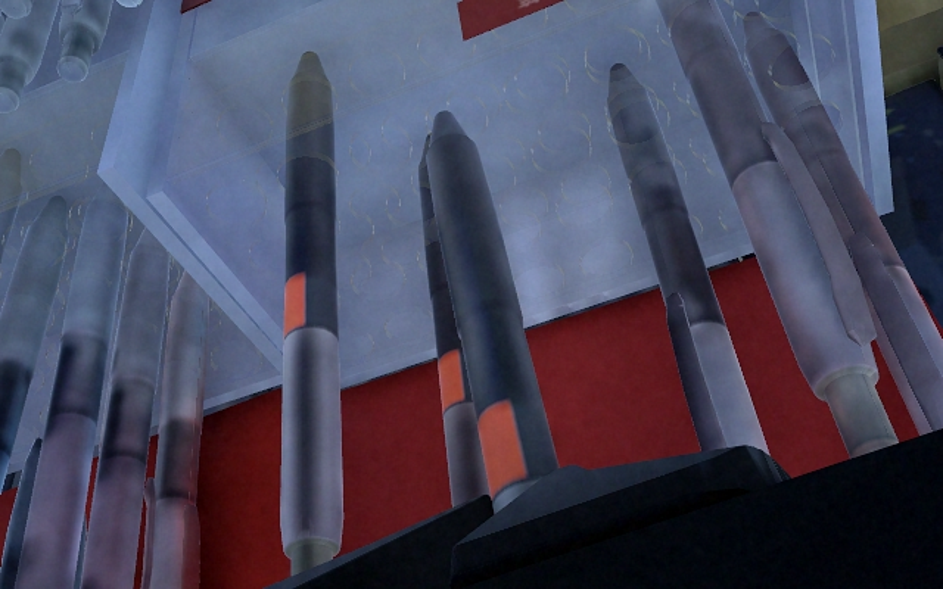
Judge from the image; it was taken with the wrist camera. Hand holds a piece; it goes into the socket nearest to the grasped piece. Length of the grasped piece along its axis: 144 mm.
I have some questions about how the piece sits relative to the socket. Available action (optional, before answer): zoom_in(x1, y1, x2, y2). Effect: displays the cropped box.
zoom_in(350, 30, 560, 240)
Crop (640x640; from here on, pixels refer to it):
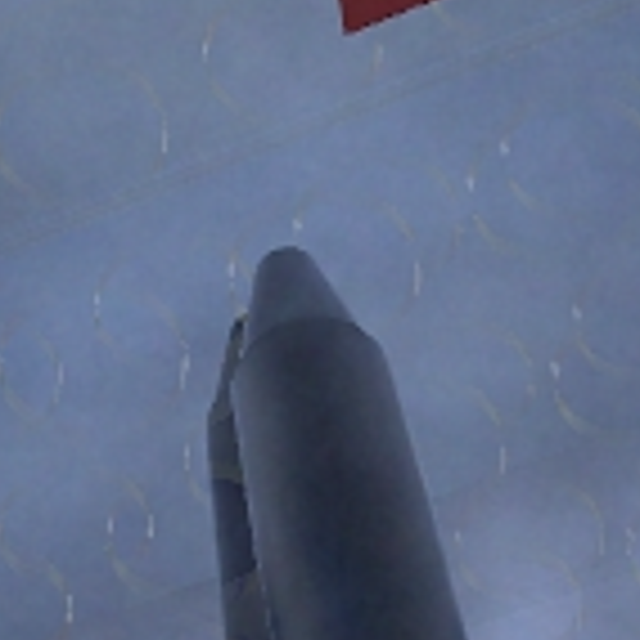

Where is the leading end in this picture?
(284, 262)

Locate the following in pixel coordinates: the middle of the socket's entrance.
(325, 280)

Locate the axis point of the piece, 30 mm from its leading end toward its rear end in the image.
(349, 557)

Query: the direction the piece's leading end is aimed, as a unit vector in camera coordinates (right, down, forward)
[-0.15, -0.70, 0.70]

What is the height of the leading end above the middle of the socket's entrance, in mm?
3.7 mm

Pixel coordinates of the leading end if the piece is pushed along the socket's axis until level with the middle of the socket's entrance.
(280, 229)

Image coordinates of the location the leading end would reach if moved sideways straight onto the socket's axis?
(330, 313)

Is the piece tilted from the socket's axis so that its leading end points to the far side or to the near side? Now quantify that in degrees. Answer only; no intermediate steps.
0°

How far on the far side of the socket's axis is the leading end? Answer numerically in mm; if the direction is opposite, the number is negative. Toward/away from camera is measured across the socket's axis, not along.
-4.5

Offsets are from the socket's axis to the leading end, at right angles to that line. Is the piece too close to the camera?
Yes.

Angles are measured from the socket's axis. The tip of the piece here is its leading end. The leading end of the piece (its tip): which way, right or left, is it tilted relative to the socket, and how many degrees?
Left, 3°

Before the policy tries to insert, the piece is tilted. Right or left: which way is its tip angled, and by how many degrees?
Left, 3 degrees
